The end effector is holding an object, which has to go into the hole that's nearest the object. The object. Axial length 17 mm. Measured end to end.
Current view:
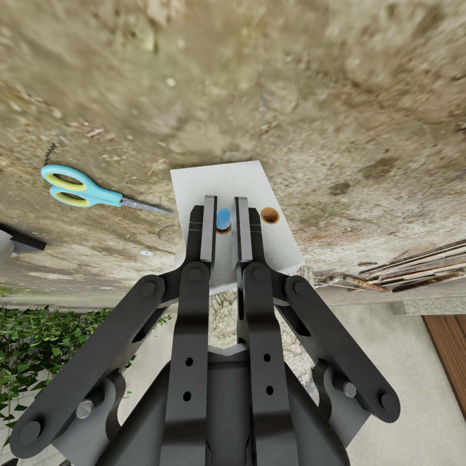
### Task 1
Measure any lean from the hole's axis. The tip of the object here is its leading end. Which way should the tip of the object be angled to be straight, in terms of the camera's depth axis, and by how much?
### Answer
Toward the camera, 10°

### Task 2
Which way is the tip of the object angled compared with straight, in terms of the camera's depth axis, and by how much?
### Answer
Away from the camera, 10°
